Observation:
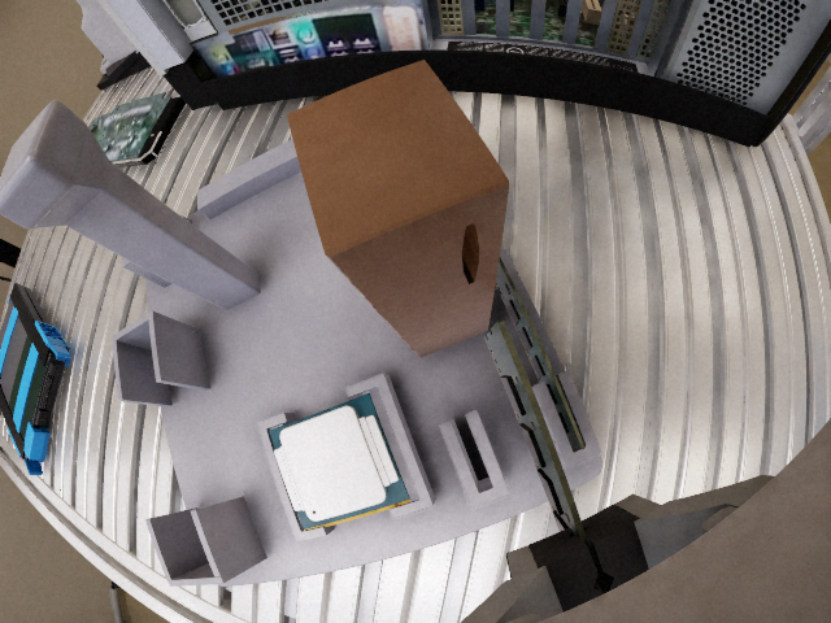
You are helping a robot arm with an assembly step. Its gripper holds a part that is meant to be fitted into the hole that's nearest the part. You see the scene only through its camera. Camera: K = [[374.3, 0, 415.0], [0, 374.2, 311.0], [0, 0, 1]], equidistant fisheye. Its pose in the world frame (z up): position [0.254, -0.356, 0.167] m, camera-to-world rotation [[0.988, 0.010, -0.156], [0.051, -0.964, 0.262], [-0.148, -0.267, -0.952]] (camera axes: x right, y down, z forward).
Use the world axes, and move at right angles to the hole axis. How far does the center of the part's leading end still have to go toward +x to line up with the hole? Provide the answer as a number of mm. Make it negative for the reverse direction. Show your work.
Move to the right ≈ 2.4 mm, along [0.90, 0.40, 0.15]
Move away from the viewer ≈ -2.2 mm, along [0.14, 0.06, -0.99]
x: 2.4 × 0.9 + -2.2 × 0.14 = 1.9 mm
Answer: 1.9

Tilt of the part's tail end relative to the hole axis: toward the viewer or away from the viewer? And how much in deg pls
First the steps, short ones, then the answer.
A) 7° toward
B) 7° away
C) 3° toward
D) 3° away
Leading end at [491, 330]
30 mm back along its center line: [542, 457]
If it were straight, that would be at [546, 459]
The difference has a component of 3.1 px away from the viewer
At about 0.85 px/mm, that's 3.1 / 0.85 = 3.6 mm
Its tail end leans asin(3.6 / 30) = 7° that way, so its leading end points toward the viewer
Answer: B

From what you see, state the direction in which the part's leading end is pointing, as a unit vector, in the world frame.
[-0.40, 0.91, 0.12]

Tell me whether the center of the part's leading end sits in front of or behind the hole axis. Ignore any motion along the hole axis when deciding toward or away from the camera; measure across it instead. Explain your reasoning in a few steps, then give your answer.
Leading end at [491, 330], hole at [470, 259]
Gap along the axis ≈ 15.9 mm
Pushed straight in, it lands at [462, 266]
Its miss has a component of 3.6 px away from the viewer
Scale that way ≈ 1.63 px/mm
Offset = 3.6 / 1.63 = 2.2 mm
Answer: Behind

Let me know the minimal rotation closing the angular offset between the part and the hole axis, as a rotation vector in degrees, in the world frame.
[-6, -3, 0]

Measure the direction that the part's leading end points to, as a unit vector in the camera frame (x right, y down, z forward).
[-0.37, -0.91, 0.19]

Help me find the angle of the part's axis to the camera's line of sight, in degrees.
86
